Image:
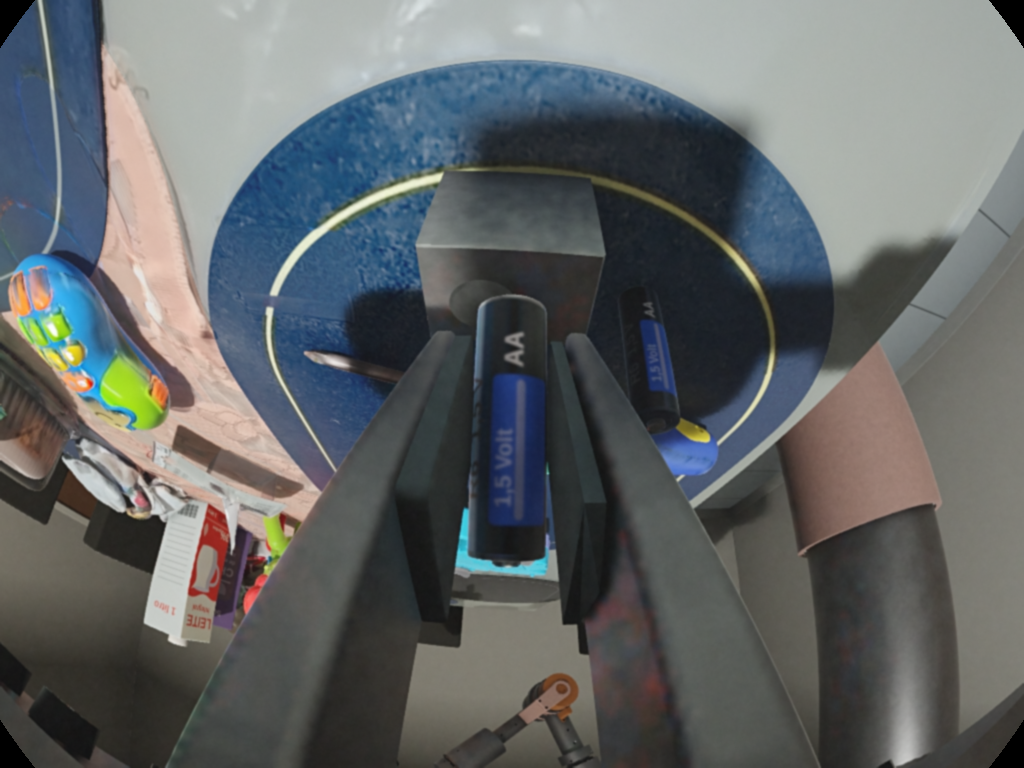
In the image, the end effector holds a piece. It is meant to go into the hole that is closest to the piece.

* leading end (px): (512, 309)
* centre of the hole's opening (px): (482, 305)
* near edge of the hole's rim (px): (484, 280)
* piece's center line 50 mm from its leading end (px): (506, 563)
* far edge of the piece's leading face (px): (509, 323)
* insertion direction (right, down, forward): [0.05, -0.82, 0.58]
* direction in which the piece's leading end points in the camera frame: [0.02, -0.95, 0.30]
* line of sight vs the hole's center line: 45 degrees
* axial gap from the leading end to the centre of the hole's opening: 8.2 mm
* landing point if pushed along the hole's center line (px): (514, 283)
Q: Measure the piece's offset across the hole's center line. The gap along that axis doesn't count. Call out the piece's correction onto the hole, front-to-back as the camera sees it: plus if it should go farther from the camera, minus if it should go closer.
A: +7.9 mm
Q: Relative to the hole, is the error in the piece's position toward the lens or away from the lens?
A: Toward the lens
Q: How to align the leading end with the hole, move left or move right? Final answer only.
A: left
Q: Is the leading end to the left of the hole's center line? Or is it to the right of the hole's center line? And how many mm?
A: right, 6.5 mm
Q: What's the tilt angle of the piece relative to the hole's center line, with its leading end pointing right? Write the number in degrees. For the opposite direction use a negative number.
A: -3
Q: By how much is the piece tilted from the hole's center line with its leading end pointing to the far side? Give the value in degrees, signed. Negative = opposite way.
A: -17
